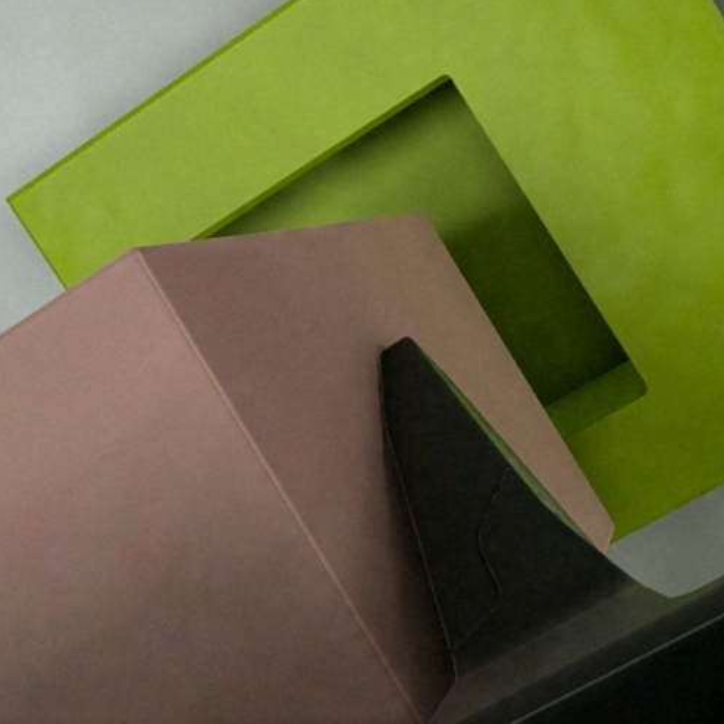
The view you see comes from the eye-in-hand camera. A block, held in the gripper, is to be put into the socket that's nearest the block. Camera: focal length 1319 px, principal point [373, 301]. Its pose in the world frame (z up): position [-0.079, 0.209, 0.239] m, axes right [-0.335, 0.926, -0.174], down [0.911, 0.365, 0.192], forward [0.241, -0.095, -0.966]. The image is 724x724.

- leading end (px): [364, 456]
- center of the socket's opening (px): [388, 330]
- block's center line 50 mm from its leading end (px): [256, 536]
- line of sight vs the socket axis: 16°
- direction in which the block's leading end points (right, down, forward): [0.27, -0.09, 0.96]
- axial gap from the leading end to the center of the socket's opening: 0.51 cm
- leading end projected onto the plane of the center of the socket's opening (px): [370, 447]
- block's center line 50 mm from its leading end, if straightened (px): [293, 577]
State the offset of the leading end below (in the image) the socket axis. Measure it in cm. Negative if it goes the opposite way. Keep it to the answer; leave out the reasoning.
+2.01
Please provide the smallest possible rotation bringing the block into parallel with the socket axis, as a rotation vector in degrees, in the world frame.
[-7, 3, 0]
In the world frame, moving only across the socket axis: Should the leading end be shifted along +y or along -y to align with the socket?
-y
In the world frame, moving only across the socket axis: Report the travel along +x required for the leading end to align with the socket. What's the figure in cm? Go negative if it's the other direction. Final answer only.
-2.00
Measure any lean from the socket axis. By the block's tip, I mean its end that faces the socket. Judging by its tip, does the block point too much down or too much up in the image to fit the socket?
down
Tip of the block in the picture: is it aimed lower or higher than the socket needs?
lower
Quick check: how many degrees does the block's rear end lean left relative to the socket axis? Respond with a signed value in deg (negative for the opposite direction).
+6
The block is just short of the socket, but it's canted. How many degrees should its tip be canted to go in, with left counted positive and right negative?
+6°
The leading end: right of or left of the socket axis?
left
